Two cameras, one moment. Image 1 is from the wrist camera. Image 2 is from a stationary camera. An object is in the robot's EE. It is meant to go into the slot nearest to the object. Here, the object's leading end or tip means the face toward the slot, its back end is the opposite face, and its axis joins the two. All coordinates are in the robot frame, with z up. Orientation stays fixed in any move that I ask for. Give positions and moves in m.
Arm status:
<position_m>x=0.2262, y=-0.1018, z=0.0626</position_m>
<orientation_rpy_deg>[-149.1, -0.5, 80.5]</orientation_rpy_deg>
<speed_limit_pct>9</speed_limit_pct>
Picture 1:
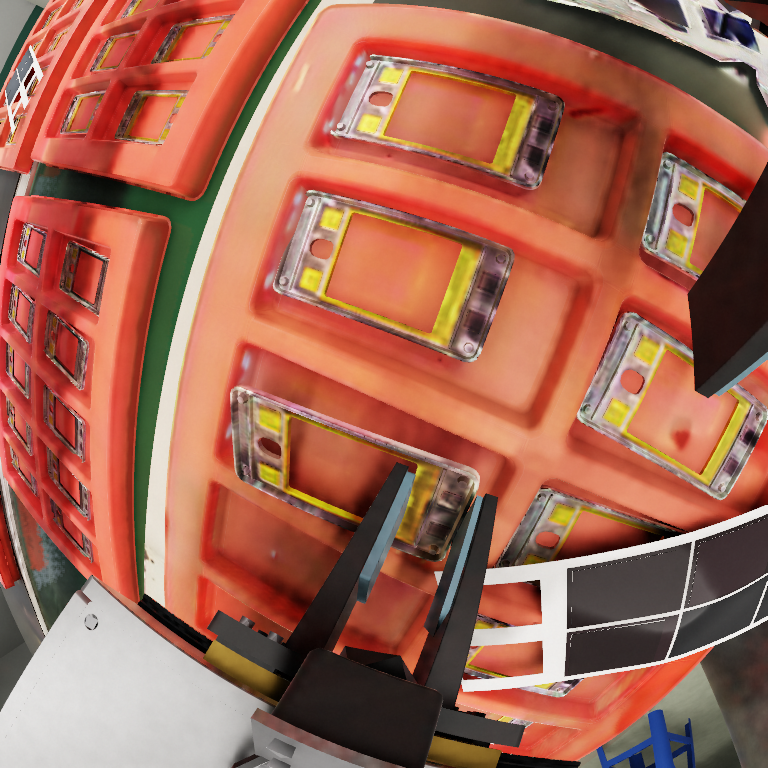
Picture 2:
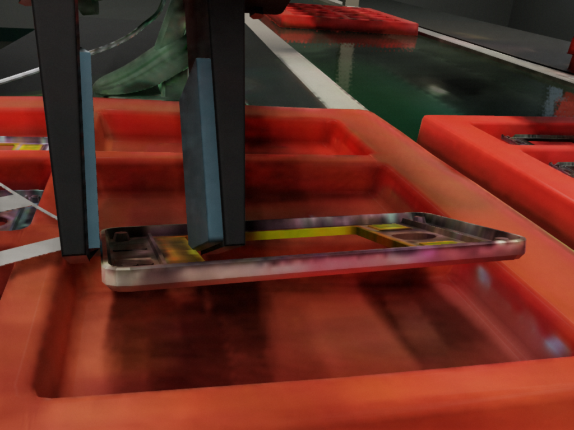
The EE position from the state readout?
x=0.2262, y=-0.1018, z=0.0626
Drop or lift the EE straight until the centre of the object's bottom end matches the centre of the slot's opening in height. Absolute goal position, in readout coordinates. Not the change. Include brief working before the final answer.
Now at x=0.2262, y=-0.1018, z=0.0626
Move by x=0.0000, y=0.0000, z=-0.0151
x: 0.2262 + 0.0000 = 0.2262
y: -0.1018 + 0.0000 = -0.1018
z: 0.0626 - 0.0151 = 0.0475
So: x=0.2262, y=-0.1018, z=0.0475
